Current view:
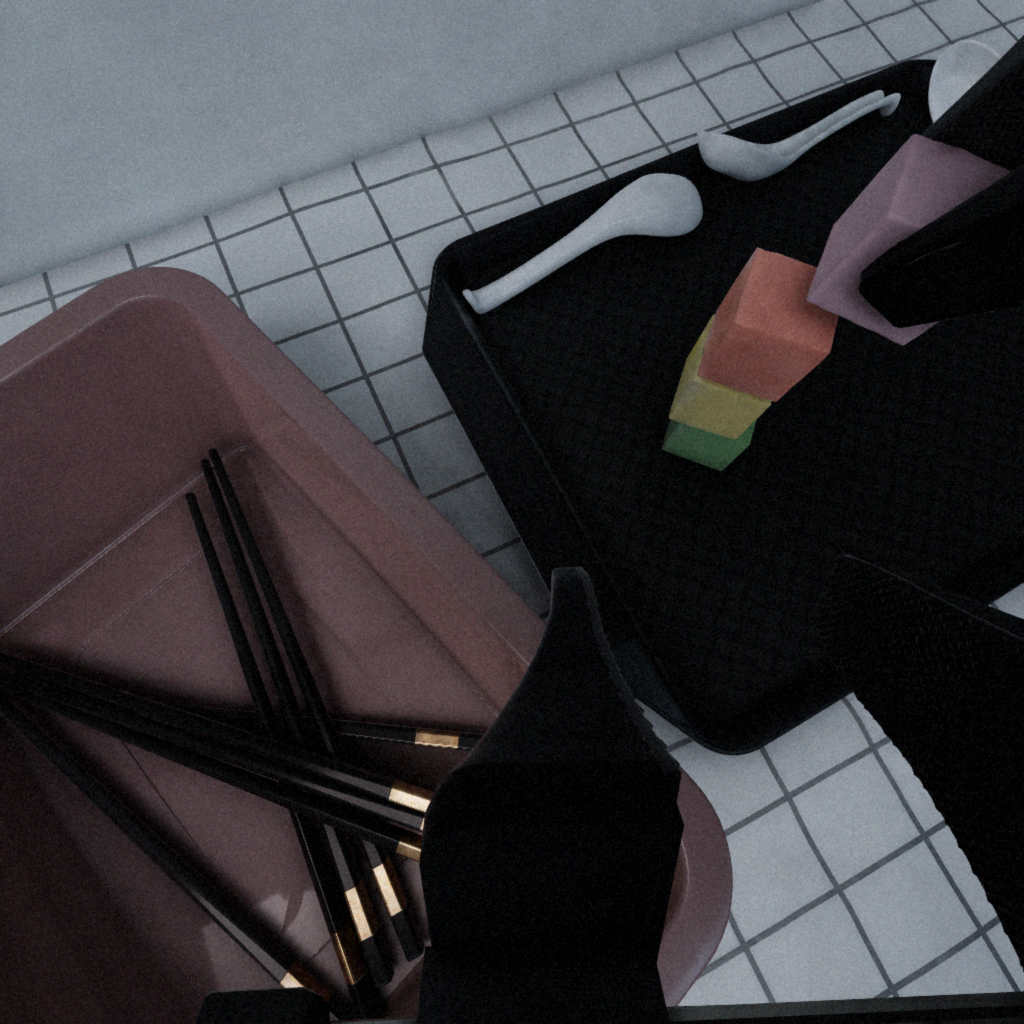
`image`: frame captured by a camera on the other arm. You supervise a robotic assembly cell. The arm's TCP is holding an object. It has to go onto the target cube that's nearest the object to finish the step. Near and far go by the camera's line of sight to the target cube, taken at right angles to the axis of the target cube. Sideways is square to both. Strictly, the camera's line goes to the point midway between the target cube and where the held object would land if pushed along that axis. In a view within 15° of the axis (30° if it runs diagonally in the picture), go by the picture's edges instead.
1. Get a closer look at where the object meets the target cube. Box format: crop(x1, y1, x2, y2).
crop(664, 120, 1024, 480)
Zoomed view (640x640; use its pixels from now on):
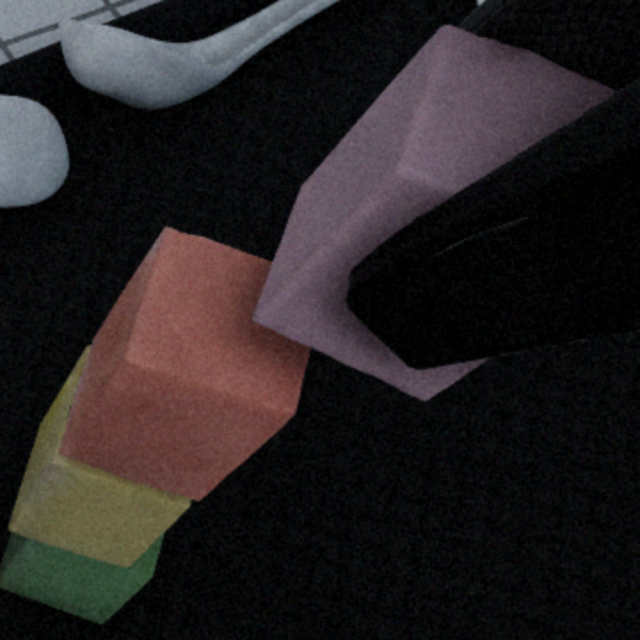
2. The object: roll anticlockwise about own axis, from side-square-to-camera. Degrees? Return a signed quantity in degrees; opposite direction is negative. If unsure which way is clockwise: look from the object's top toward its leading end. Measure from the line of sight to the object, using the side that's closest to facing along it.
21.7
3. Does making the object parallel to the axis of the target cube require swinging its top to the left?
yes
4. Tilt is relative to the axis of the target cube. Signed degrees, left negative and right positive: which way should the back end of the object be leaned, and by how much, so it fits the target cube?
-3.2°
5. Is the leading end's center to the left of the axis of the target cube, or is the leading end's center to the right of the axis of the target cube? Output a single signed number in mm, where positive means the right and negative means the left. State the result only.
15.5
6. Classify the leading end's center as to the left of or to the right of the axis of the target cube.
right
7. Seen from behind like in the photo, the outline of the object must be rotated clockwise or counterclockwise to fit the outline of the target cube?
counterclockwise
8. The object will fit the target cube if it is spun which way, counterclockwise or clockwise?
counterclockwise
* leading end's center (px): (360, 292)
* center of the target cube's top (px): (228, 315)
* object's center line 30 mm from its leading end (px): (509, 155)
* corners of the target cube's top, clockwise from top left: (163, 222), (330, 274), (298, 414), (123, 357)
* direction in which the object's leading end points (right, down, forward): [-0.09, 0.27, 0.96]
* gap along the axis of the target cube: 14.9 mm
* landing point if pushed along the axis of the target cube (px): (309, 344)
